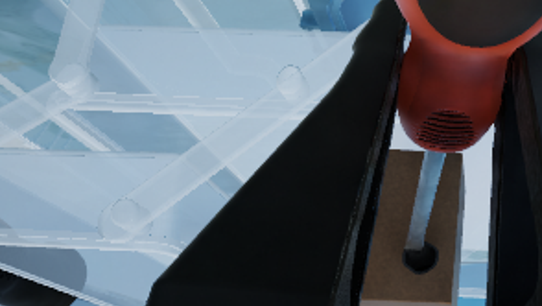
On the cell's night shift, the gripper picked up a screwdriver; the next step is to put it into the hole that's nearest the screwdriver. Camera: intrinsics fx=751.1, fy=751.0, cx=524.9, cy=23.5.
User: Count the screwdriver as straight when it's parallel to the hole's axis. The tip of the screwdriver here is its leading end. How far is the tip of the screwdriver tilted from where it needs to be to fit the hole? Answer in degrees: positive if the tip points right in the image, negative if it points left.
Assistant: -8°
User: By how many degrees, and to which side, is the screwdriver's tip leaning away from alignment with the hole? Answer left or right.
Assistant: 8 degrees, left
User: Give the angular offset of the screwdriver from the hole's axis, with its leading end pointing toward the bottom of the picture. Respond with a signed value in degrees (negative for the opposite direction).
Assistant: 4
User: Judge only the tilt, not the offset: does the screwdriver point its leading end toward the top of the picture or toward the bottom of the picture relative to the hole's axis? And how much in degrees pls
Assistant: 4 degrees down
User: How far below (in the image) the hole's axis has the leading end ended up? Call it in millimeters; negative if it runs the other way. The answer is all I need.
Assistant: -0.7
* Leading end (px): (412, 252)
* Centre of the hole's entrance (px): (420, 256)
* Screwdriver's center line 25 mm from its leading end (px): (417, 227)
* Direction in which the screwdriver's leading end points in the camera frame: [-0.19, 0.55, 0.81]
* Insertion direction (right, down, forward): [-0.04, 0.50, 0.86]
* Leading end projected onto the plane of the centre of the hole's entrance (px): (412, 254)
